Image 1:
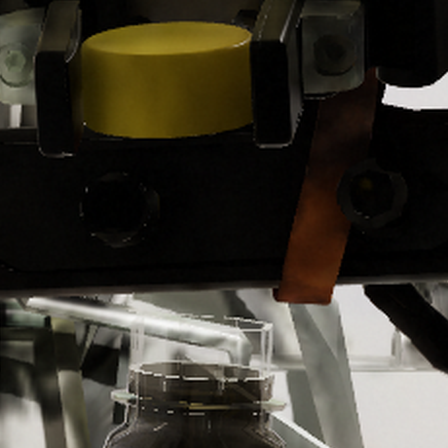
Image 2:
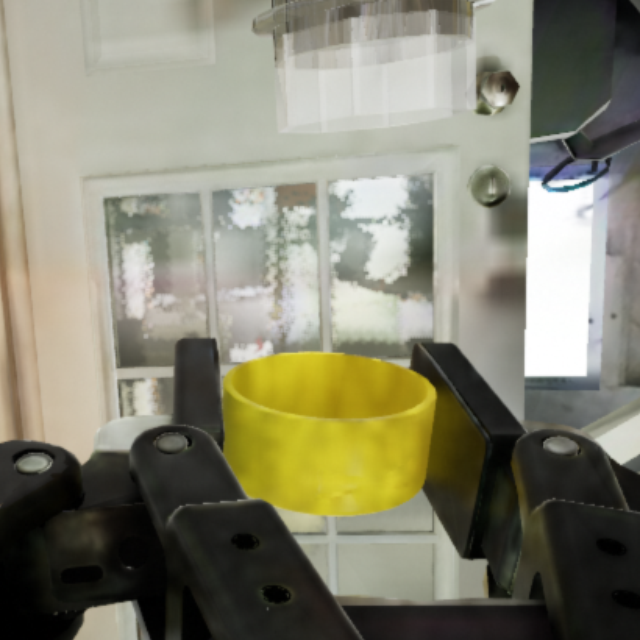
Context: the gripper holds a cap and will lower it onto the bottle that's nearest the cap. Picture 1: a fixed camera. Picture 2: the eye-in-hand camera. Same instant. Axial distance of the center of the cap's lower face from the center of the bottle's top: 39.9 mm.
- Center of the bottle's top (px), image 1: (203, 322)
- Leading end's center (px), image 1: (172, 119)
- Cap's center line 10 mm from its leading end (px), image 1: (169, 68)
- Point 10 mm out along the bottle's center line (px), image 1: (205, 271)
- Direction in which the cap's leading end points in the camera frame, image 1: [0.05, 0.96, 0.26]
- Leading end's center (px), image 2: (328, 383)
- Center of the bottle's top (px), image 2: (373, 122)
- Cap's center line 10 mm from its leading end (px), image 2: (323, 439)
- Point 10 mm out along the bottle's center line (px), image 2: (374, 191)
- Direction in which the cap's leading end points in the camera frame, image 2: [0.00, -0.93, -0.38]
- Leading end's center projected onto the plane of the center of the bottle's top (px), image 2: (319, 128)
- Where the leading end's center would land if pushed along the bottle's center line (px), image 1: (164, 322)
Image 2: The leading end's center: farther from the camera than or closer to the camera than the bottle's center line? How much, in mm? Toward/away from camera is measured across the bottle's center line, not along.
Hard to tell from this view: somewhere between 2.0 mm closer and 10.0 mm farther. I'd look again from closer, or from another side.
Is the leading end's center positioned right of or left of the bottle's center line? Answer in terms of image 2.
Left
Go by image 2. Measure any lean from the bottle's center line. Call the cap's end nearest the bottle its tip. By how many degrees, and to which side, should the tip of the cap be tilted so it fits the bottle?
6.1° to the left
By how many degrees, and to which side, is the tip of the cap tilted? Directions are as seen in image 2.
6.1° to the right
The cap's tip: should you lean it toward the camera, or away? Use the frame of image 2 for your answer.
away
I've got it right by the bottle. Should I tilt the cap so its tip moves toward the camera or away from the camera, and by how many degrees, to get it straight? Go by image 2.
Tip away from the camera, 8.7°
